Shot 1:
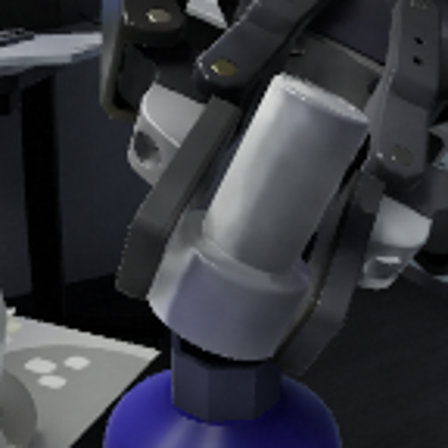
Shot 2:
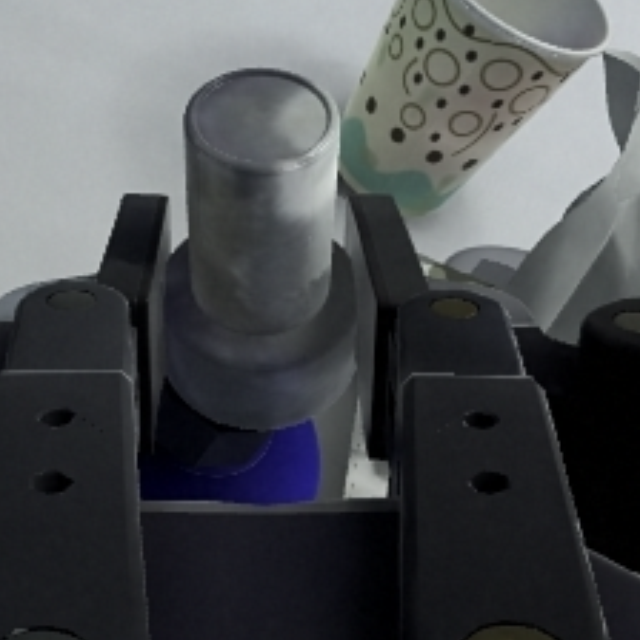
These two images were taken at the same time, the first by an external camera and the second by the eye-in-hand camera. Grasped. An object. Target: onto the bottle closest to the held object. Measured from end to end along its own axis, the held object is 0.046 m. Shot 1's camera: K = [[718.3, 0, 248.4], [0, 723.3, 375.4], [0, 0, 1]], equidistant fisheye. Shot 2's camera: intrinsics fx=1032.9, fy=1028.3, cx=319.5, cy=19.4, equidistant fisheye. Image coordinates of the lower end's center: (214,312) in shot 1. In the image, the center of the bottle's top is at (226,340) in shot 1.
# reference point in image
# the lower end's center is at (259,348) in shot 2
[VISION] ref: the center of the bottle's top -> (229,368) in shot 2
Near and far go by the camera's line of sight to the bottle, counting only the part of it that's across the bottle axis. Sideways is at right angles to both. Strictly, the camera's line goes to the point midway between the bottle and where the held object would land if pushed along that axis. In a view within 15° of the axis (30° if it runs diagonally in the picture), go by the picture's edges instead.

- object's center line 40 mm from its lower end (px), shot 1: (308,129)
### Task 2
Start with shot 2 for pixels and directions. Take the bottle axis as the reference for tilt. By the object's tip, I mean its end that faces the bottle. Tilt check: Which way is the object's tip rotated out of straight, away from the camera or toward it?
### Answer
The tip is rotated 10.6° away from the camera.
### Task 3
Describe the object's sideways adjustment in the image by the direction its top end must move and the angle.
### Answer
Right, 19.8°
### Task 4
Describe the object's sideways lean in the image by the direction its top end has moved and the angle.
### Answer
Left, 19.8°
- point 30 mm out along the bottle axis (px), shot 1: (232,193)
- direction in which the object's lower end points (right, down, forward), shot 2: [-0.05, 0.81, 0.59]
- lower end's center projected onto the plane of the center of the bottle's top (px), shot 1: (213,340)
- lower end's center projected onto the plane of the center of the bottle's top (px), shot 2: (244,369)
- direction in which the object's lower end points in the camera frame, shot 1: [-0.42, 0.74, 0.52]
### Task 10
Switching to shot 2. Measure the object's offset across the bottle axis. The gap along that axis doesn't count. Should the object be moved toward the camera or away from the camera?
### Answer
toward the camera
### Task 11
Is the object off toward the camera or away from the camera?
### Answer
away from the camera
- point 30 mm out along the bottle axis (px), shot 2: (313,250)
